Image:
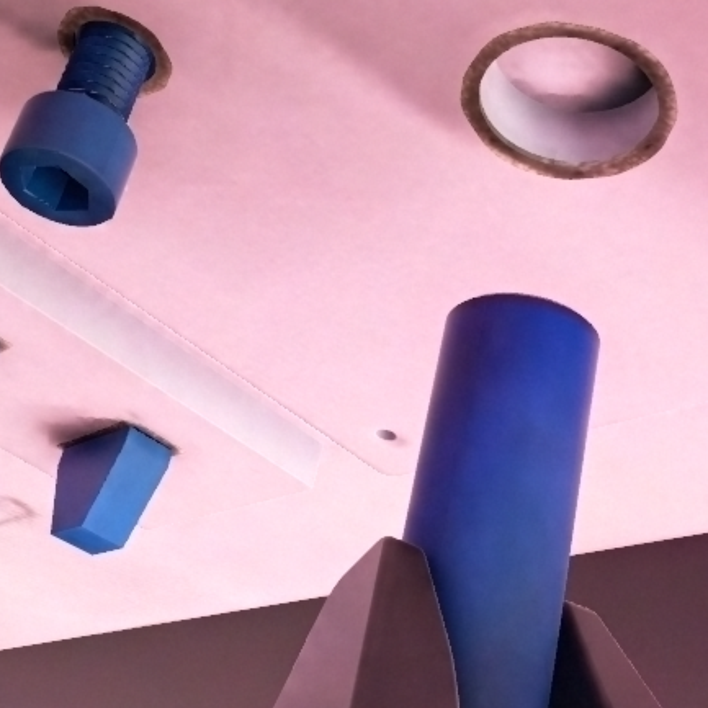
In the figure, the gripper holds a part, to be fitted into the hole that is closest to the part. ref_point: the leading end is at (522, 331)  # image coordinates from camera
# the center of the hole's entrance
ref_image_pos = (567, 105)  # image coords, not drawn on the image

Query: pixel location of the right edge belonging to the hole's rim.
(657, 120)
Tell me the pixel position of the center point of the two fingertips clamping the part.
(480, 591)
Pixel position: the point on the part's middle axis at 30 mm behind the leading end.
(474, 614)
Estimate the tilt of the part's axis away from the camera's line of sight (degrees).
61 deg
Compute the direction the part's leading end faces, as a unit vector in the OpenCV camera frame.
[0.19, -0.89, 0.40]
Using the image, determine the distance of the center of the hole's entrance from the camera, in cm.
14.1 cm
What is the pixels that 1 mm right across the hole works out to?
9.7
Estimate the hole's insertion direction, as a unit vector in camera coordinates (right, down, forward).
[0.21, -0.86, 0.47]
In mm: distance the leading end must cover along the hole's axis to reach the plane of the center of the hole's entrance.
23 mm
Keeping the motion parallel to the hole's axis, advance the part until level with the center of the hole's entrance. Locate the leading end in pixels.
(556, 158)
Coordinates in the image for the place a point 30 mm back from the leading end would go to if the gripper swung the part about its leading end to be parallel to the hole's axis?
(469, 605)
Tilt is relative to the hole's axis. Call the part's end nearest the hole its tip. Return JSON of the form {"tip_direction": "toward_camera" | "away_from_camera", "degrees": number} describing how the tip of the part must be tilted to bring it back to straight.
{"tip_direction": "away_from_camera", "degrees": 4}
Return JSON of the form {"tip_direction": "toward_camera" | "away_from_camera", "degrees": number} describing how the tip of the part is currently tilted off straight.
{"tip_direction": "toward_camera", "degrees": 4}
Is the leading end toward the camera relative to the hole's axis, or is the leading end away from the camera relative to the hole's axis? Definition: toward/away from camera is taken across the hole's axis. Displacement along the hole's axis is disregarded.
Away
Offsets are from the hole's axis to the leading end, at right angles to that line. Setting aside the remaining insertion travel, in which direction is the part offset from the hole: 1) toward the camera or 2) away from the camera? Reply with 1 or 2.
2
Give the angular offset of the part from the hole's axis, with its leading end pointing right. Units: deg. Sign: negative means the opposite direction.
-1
